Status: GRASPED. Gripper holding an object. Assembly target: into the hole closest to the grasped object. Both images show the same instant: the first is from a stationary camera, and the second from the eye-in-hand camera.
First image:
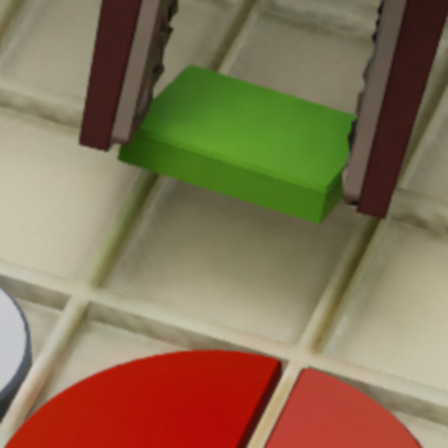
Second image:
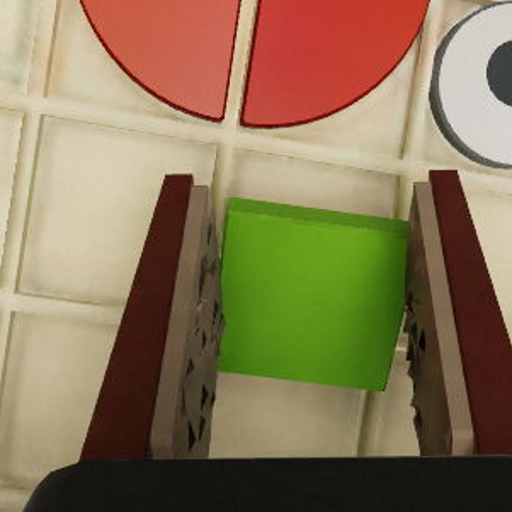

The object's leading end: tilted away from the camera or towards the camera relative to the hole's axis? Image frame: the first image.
Towards

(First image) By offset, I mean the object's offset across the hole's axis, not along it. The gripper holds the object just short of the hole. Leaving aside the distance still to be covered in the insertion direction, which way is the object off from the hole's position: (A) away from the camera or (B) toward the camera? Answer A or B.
A

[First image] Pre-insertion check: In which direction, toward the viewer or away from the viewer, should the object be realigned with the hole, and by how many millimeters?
Toward the viewer, 5.3 mm

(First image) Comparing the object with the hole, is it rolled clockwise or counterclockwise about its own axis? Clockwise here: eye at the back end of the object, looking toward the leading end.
Counterclockwise

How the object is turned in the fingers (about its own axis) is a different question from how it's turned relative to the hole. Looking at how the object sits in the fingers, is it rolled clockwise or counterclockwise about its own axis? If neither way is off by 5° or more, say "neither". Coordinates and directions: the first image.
Clockwise

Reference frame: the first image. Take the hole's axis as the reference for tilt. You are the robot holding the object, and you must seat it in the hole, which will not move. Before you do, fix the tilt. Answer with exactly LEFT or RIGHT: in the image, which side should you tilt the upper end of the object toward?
LEFT

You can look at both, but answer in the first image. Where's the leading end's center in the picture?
(248, 158)

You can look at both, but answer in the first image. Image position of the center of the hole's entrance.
(237, 240)

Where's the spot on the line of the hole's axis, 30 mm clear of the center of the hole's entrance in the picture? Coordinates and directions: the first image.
(235, 66)

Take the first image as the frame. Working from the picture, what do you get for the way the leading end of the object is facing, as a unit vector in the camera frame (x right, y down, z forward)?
[-0.22, 0.89, 0.40]

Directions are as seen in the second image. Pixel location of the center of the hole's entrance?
(304, 248)

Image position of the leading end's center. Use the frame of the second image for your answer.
(310, 290)

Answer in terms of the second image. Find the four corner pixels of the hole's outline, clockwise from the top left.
(232, 146), (401, 174), (374, 347), (204, 323)

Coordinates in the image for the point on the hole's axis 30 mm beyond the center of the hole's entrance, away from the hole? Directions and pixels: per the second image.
(334, 263)

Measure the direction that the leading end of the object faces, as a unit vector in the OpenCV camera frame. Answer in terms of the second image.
[0.01, -0.46, 0.89]

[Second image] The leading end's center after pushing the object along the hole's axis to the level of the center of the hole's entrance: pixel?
(302, 284)

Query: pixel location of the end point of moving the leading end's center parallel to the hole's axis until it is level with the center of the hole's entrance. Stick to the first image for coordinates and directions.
(248, 208)

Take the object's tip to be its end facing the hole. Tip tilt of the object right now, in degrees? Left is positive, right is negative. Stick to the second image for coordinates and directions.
-6.9°

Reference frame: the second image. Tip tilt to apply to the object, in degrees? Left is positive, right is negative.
+6.9°
